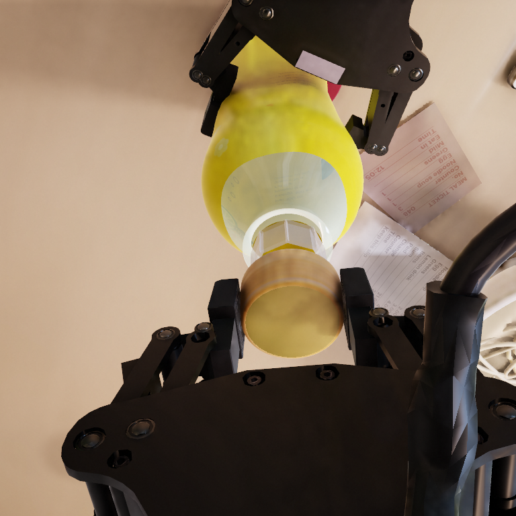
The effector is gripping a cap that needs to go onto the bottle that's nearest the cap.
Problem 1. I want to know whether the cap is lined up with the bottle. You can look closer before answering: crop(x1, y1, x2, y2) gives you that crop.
crop(190, 210, 340, 360)
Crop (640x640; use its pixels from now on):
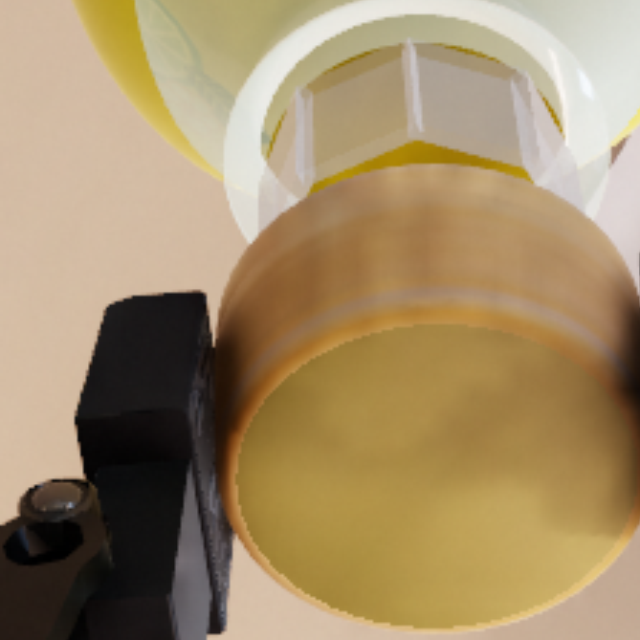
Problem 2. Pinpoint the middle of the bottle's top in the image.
(423, 263)
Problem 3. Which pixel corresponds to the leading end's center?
(428, 336)
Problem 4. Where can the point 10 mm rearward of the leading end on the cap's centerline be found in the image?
(433, 423)
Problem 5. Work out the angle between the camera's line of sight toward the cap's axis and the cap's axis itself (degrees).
38
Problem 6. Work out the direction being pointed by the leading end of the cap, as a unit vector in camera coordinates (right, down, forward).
[0.01, -0.57, 0.82]
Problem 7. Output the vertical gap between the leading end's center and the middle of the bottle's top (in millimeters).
11.7
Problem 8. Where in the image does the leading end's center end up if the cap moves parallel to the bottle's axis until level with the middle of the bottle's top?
(421, 243)
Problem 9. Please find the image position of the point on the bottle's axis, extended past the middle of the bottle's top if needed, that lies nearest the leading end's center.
(430, 356)
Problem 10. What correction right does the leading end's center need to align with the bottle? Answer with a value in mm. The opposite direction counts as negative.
0.0
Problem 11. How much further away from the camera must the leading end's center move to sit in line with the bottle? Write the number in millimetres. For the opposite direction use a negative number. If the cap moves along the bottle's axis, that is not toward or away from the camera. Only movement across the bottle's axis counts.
+1.9
